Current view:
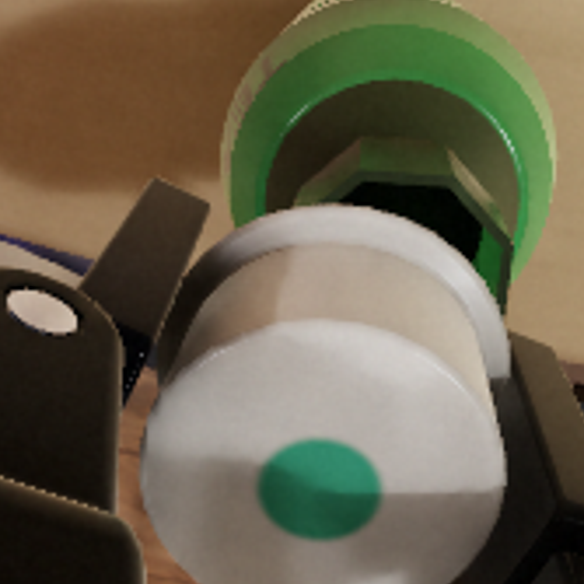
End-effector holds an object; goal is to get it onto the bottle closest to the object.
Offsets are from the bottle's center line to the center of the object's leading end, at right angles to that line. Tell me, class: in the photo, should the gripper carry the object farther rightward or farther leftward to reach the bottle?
It should carry it farther rightward.
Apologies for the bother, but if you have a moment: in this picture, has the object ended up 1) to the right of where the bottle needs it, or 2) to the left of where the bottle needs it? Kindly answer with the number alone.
2
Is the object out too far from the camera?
Yes
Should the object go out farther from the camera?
No
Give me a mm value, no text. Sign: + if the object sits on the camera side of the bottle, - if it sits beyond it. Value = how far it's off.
-3
